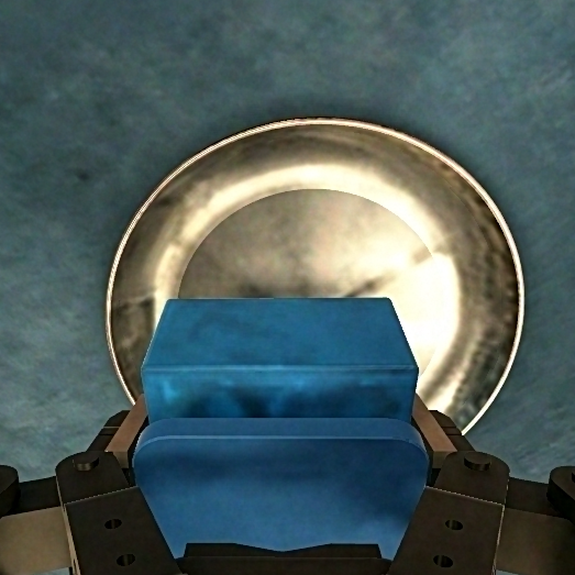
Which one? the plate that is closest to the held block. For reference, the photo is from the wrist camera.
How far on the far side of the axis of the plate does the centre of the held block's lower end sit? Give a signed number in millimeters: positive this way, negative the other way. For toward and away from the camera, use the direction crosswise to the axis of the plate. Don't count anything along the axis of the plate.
6
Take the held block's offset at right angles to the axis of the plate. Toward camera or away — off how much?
6 mm away from the camera.
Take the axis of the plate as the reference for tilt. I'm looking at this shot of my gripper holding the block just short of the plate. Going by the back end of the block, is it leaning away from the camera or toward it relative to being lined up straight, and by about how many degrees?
Away from the camera, 4.5°
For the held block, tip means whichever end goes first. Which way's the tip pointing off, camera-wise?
Toward the camera.
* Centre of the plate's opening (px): (310, 340)
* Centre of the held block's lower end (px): (277, 387)
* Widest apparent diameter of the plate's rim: 409 px
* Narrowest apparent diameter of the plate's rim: 365 px
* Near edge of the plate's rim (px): (302, 124)
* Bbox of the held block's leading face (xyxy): [165, 295, 391, 461]
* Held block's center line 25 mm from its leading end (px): (278, 443)
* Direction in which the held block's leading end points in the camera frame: [0.03, -0.53, 0.85]
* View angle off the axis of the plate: 27.4°
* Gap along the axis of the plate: 19 mm
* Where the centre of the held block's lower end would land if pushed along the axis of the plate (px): (277, 357)
